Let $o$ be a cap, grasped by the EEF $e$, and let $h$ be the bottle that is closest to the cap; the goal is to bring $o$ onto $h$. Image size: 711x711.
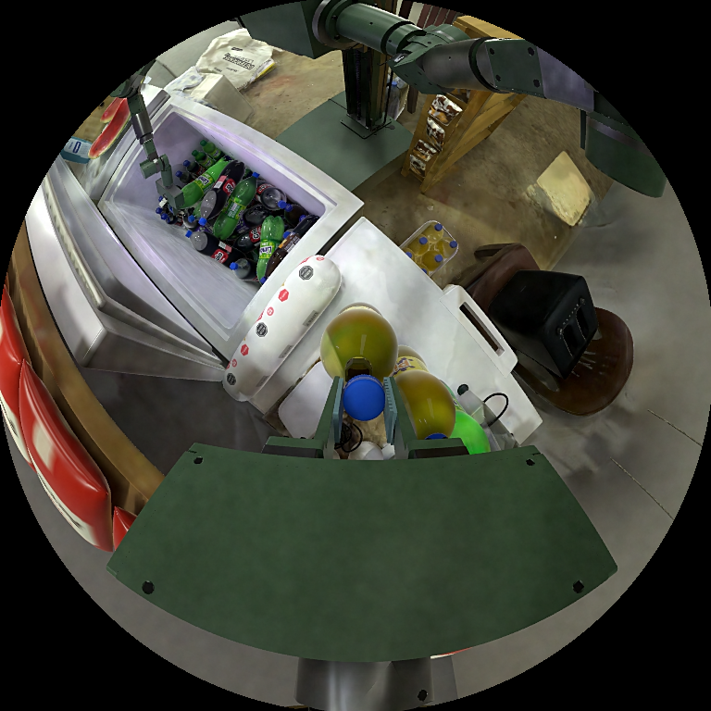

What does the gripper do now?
Swing the cap's tail end 13.2° further from the camera, pivoting on its leading end. Shift the cap 4 mm to the left and 3 mm nearer to the camera. Then push it straight on.
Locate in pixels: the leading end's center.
(364, 395)
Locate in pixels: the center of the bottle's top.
(358, 375)
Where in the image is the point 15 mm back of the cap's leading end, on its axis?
(364, 399)
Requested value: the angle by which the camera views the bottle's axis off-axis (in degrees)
20.1°
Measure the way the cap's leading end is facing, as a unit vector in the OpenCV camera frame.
[0.02, -0.04, 1.00]
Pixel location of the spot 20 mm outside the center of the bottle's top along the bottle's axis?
(358, 384)
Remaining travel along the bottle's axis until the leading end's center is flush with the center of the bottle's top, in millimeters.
Can't tell exactly at this size: about 17 to 40 mm. A closer look would settle it.
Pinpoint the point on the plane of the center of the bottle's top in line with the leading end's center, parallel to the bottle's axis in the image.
(363, 378)
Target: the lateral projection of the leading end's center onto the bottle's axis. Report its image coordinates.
(358, 392)
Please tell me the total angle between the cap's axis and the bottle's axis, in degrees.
13.2°
